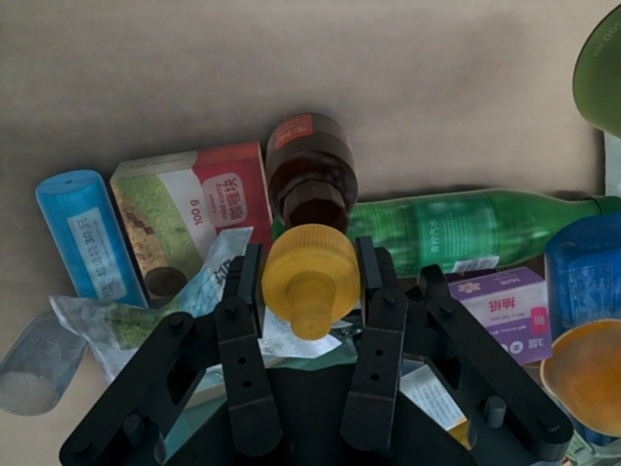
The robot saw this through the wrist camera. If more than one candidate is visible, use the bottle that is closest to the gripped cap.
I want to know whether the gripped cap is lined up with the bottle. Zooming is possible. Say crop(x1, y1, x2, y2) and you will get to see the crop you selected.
crop(240, 80, 470, 310)
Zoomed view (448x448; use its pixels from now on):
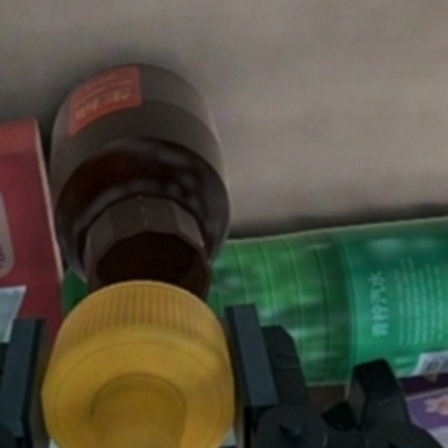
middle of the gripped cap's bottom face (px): (140, 351)
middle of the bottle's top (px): (150, 282)
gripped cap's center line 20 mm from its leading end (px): (142, 406)
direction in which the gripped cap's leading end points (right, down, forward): [-0.02, -0.53, 0.85]
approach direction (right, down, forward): [-0.09, -0.52, 0.85]
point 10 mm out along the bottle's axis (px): (154, 300)
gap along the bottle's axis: 49.6 mm
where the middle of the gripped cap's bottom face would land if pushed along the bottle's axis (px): (123, 247)

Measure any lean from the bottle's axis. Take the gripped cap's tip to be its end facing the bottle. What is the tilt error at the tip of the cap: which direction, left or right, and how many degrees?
Right, 4°

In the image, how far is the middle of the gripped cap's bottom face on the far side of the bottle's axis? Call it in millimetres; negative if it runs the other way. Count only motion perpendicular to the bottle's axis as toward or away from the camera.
-12.5

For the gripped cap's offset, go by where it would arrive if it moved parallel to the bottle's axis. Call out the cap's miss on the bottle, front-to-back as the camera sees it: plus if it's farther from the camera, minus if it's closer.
-12.5 mm
